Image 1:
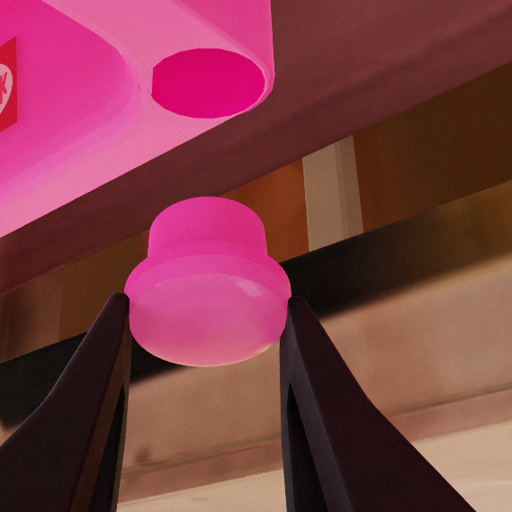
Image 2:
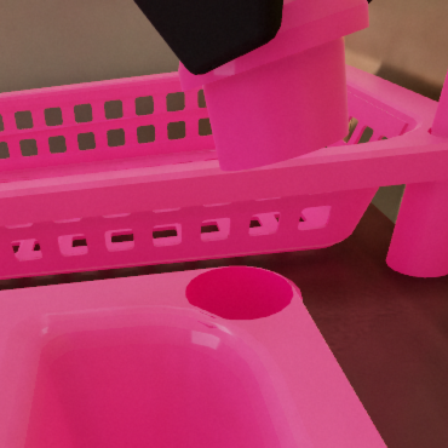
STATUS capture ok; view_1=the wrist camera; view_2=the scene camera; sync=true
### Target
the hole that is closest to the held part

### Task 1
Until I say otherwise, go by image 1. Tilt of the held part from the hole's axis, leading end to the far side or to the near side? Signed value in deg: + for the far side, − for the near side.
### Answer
+16

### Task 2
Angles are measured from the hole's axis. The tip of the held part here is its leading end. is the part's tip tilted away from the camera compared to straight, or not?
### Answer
yes

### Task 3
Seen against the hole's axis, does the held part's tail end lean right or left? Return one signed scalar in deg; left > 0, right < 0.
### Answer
0

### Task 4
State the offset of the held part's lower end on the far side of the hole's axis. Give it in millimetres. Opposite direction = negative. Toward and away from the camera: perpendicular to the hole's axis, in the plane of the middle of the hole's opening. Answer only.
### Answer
+7.1

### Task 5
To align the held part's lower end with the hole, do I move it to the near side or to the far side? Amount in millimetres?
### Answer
near side, 7.1 mm
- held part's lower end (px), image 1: (207, 236)
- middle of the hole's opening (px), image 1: (206, 84)
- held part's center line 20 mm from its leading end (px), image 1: (208, 323)
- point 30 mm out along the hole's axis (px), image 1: (206, 216)
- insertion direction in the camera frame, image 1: [-0.05, -0.86, 0.51]
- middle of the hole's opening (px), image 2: (237, 291)
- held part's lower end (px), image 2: (281, 150)
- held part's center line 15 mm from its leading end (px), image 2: (268, 54)
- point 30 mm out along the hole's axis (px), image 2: (245, 151)
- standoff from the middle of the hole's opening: 30.8 mm
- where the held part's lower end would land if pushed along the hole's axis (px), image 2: (266, 300)
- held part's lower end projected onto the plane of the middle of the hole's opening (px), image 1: (206, 105)

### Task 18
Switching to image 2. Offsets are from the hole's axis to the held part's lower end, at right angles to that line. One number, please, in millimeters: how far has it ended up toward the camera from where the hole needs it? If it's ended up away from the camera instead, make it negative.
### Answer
+3.2 mm

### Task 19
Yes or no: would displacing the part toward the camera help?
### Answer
No
